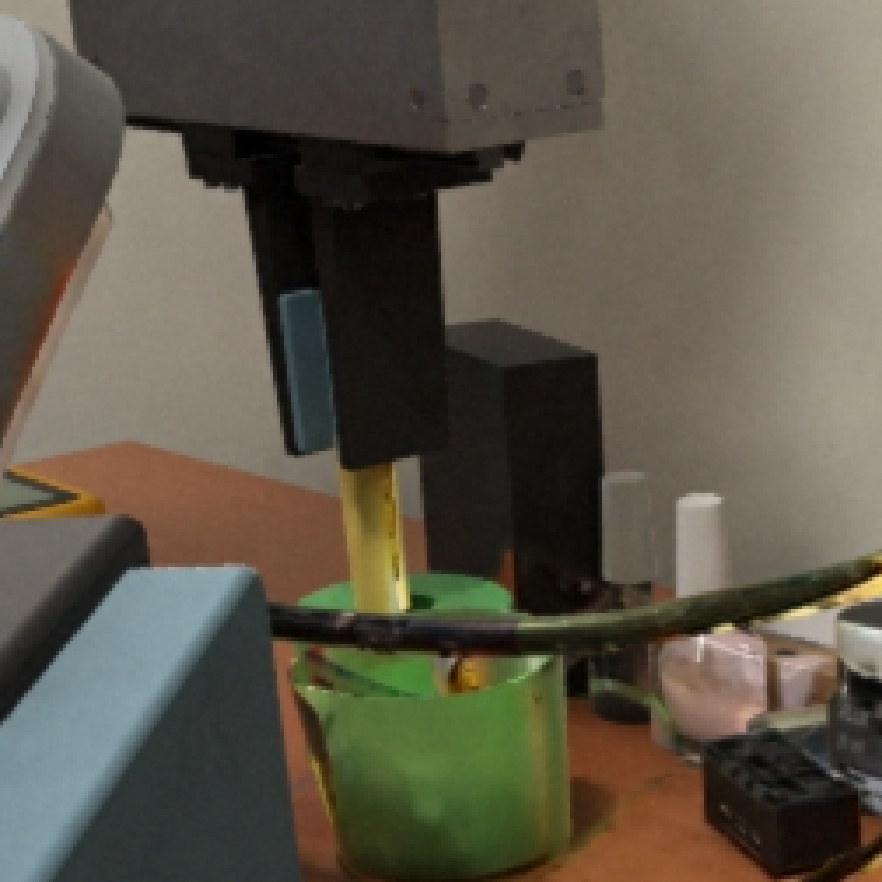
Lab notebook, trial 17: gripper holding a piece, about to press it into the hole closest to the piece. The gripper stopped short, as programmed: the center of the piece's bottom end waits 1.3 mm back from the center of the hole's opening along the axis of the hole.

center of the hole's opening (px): (401, 604)
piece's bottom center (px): (381, 608)
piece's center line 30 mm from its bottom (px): (368, 491)
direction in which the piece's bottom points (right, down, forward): [0.04, 0.91, 0.41]
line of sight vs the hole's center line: 73.4°
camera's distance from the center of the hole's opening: 72.1 cm
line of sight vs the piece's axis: 73.8°
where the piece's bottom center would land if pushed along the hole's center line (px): (382, 613)
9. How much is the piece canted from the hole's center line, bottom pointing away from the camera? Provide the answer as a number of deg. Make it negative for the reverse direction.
-0.4
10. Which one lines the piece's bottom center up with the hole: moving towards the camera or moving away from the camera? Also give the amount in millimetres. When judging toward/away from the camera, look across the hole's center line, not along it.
Hard to tell from this view: probably between 1.0 mm away and 15.0 mm away. A closer look or another angle would help.
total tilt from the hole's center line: 1.1°
